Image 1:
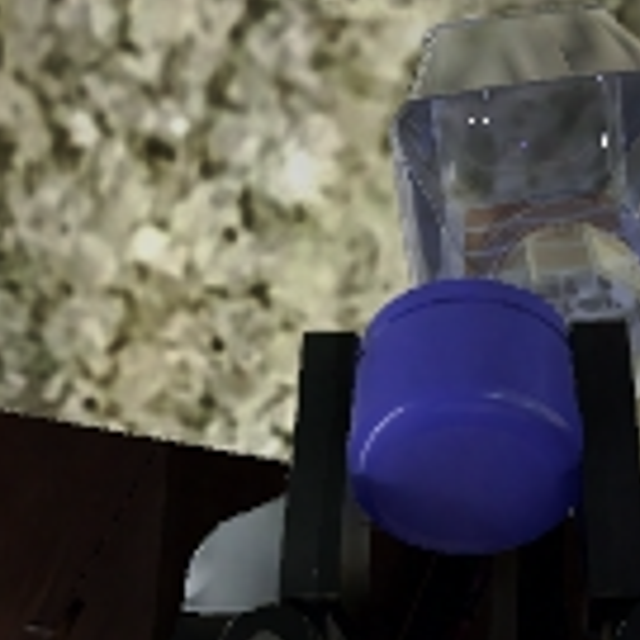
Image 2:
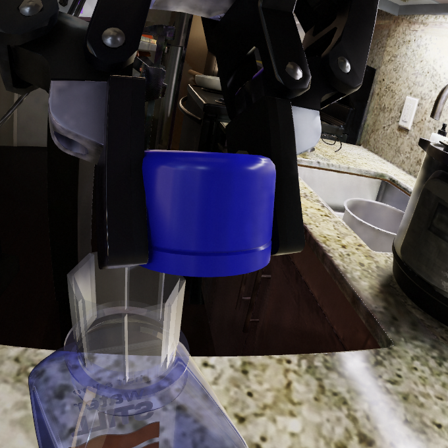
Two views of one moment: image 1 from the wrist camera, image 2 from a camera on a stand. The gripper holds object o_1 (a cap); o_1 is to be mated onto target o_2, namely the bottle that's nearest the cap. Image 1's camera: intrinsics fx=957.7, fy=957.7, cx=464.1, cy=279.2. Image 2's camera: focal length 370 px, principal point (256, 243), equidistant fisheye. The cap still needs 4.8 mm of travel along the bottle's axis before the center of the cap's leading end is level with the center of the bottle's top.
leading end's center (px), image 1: (468, 365)
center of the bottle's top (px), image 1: (580, 347)
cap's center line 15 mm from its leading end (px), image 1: (467, 443)
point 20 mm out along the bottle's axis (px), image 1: (595, 415)
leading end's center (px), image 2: (199, 253)
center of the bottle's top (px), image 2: (126, 277)
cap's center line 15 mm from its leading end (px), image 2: (202, 186)
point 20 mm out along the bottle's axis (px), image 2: (129, 190)
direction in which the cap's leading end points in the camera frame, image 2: [-0.07, 0.97, 0.24]
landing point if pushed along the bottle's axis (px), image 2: (196, 271)
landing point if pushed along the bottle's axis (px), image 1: (468, 350)

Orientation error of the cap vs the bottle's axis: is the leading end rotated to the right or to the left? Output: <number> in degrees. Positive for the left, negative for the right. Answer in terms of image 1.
-1

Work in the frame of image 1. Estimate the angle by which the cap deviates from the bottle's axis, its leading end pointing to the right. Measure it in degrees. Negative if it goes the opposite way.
1

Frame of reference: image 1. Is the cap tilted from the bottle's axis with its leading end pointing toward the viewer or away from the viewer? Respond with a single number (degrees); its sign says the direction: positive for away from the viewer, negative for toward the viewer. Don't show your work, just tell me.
-16

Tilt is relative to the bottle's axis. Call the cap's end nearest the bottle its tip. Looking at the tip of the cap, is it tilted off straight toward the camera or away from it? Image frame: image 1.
Toward
